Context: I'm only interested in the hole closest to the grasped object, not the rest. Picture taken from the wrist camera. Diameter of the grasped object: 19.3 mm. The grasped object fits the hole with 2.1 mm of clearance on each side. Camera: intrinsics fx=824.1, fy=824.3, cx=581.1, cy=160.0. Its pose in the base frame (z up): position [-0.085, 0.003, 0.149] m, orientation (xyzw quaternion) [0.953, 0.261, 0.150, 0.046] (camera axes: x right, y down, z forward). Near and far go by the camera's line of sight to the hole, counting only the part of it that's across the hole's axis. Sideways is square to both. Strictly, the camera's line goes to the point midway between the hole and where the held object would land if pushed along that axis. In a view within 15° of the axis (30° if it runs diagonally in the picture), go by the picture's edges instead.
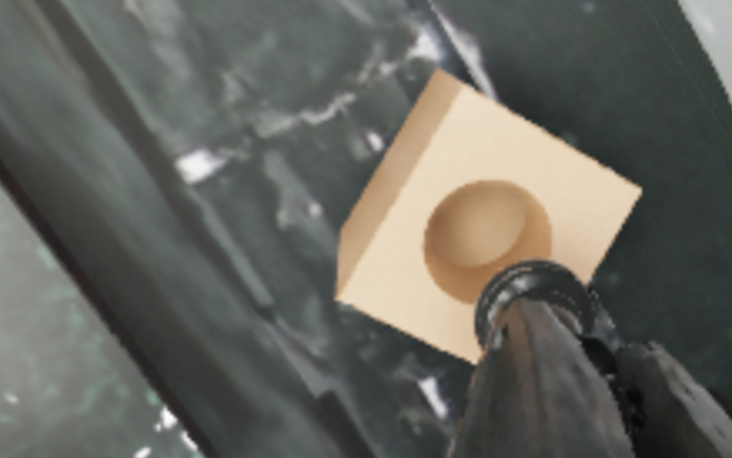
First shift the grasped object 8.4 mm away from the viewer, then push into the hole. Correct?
Not yet. That move goes the wrong way. Shift the grasped object 8.4 mm toward the viewer. Then slide it straight in.
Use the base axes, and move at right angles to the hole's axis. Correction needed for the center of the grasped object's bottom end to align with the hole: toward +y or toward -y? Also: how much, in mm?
+y, 4.1 mm
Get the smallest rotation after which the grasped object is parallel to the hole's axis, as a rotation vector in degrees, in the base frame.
[0, -1, 0]
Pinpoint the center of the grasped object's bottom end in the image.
(531,314)
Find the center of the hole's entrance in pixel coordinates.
(489,243)
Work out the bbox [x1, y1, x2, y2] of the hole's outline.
[422, 179, 553, 306]
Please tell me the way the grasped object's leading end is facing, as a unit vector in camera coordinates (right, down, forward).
[-0.27, -0.17, 0.95]
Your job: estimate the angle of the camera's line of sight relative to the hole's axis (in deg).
18 degrees
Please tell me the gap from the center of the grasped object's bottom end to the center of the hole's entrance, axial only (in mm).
17.7 mm
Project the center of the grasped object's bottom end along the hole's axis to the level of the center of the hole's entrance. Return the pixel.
(511,281)
